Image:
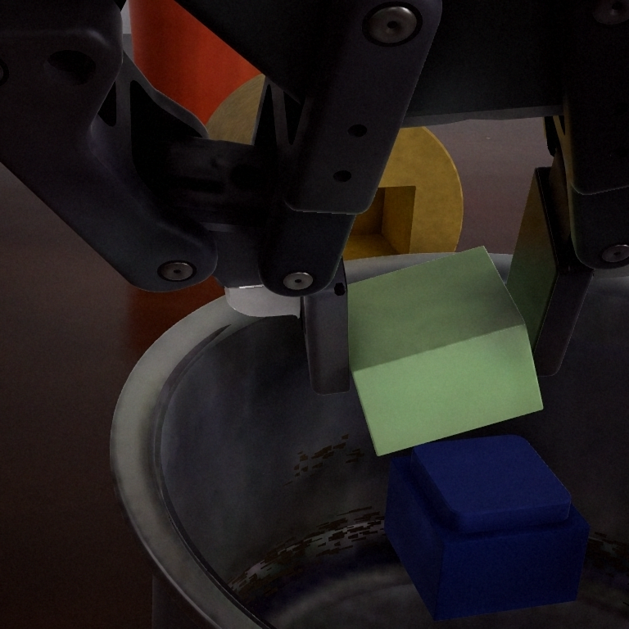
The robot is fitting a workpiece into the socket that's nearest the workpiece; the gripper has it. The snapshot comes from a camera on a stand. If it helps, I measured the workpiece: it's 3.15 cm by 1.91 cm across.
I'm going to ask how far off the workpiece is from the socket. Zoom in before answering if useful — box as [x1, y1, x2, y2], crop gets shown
[200, 80, 570, 450]
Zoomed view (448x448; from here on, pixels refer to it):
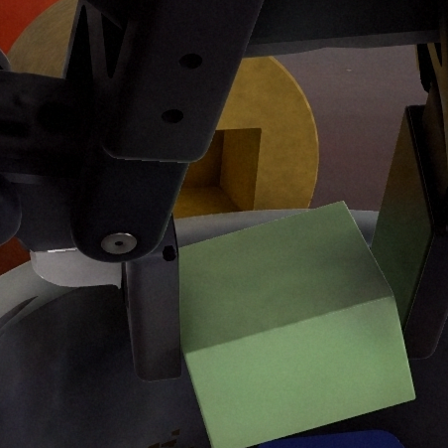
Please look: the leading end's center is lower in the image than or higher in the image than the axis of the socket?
Higher
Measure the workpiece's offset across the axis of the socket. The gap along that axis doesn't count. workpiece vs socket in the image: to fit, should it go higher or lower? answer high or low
low
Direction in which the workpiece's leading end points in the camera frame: [-0.11, -0.48, 0.87]
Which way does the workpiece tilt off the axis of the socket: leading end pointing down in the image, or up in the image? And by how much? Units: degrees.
Up, 1°
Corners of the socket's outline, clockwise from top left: (99, 135), (261, 127), (251, 223), (94, 234)
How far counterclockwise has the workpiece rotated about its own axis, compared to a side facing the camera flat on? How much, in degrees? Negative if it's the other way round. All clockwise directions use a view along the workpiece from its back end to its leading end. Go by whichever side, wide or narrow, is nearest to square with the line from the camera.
-5
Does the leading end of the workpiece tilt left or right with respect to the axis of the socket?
Right
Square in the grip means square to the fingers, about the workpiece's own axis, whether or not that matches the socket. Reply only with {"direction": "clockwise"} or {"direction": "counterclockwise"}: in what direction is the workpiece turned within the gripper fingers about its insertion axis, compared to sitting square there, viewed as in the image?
{"direction": "counterclockwise"}
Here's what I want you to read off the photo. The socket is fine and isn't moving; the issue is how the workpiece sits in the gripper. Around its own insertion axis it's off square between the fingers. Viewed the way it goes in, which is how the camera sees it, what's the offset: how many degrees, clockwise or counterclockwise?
12 degrees counterclockwise
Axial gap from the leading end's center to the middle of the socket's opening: 46.6 mm
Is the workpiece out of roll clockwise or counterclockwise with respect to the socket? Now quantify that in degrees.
Counterclockwise, 19°
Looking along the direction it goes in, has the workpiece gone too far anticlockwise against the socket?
Yes
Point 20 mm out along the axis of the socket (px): (213, 223)
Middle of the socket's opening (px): (178, 180)
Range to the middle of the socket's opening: 28.5 cm
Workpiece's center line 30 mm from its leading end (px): (299, 372)
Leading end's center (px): (263, 275)
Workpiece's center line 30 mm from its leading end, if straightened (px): (336, 364)
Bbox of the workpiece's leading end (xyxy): [157, 199, 365, 348]
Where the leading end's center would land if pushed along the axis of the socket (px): (174, 169)
